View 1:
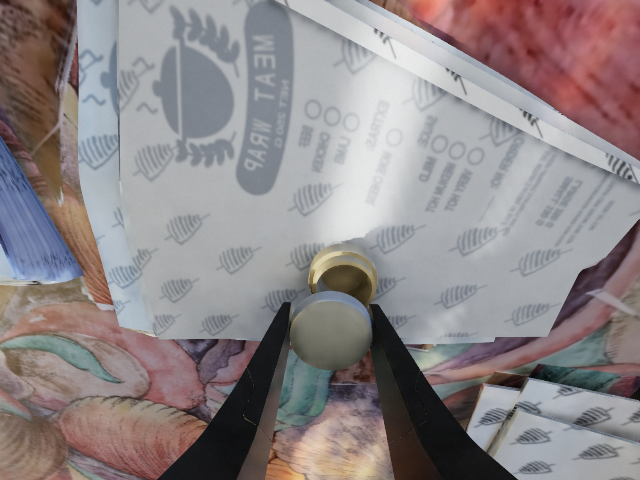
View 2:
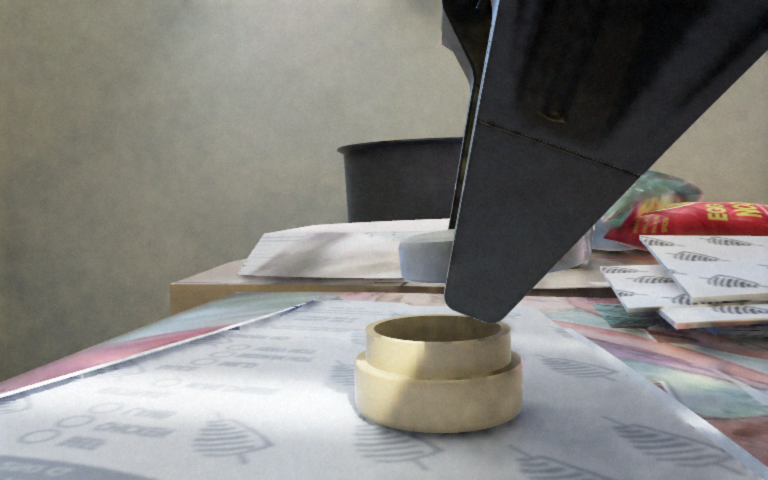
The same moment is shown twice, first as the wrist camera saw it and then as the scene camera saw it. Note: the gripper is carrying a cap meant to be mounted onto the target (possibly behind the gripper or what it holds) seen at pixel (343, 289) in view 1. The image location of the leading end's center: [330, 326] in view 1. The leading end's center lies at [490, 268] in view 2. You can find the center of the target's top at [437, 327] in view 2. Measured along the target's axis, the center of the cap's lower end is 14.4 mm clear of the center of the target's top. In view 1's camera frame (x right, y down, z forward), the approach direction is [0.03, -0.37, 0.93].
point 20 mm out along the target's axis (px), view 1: [346, 314]
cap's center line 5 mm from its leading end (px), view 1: [330, 332]
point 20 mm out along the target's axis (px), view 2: [435, 241]
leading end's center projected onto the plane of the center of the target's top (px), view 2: [491, 333]
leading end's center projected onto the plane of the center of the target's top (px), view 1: [330, 307]

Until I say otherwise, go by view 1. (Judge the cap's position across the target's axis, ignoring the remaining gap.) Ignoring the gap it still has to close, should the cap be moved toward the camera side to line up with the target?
Yes

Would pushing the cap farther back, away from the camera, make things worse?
Yes

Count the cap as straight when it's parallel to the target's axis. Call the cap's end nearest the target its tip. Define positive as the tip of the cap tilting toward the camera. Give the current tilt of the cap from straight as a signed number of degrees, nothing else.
-5.1

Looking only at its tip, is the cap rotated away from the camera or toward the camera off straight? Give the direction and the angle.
Away from the camera, 5.1°
